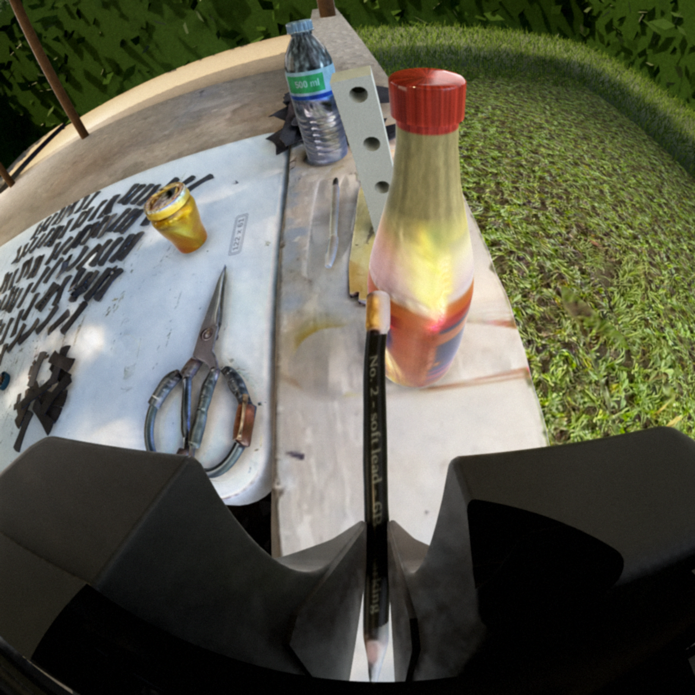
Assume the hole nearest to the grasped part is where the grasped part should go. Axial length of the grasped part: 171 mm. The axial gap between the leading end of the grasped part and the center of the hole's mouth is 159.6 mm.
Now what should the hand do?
It's lined up and straight, so push it straight in.
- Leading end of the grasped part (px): x=377, y=296
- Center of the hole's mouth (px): x=371, y=144
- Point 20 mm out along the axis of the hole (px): x=372, y=155
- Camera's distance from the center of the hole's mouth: 29.6 cm
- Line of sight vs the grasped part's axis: 52°
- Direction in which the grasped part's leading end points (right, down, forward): [0.03, -0.87, 0.50]
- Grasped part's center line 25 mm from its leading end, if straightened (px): x=378, y=340
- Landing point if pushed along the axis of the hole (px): x=371, y=144
